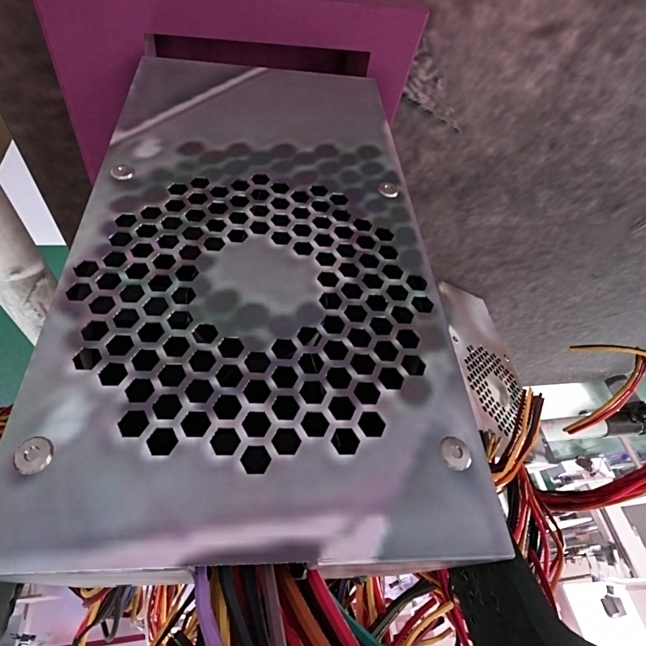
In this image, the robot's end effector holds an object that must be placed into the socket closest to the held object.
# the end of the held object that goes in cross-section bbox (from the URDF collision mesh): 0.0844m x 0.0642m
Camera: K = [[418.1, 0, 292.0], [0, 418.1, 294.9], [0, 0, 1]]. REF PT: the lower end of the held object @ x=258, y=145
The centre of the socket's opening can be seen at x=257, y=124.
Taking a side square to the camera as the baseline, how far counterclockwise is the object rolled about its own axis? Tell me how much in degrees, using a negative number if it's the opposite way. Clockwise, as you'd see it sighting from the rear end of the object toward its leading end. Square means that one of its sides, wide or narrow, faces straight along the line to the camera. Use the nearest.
-2
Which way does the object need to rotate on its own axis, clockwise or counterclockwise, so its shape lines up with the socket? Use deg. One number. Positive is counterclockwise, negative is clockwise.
-1
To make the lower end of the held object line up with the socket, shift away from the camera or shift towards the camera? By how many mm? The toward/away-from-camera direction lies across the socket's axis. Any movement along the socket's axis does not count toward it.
towards, 2.6 mm
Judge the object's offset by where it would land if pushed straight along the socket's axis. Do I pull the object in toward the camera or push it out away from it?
Pull it in toward the camera, 2.6 mm.
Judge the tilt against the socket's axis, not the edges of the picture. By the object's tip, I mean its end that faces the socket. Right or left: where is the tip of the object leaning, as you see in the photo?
right
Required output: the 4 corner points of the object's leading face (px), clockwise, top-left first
x=142, y=55, x=374, y=78, x=339, y=208, x=166, y=197
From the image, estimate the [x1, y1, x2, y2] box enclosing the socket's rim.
[141, 32, 372, 187]
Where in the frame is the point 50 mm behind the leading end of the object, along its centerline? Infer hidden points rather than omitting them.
x=256, y=231
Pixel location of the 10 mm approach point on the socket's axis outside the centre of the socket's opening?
x=258, y=137
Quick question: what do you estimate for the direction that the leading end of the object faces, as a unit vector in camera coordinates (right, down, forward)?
[-0.04, -0.81, 0.59]
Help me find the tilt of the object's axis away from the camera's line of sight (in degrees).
34 degrees
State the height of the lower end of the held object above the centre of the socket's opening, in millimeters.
11.2 mm
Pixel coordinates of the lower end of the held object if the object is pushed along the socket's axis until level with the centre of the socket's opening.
x=256, y=129
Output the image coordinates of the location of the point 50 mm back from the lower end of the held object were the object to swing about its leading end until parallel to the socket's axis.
x=267, y=229
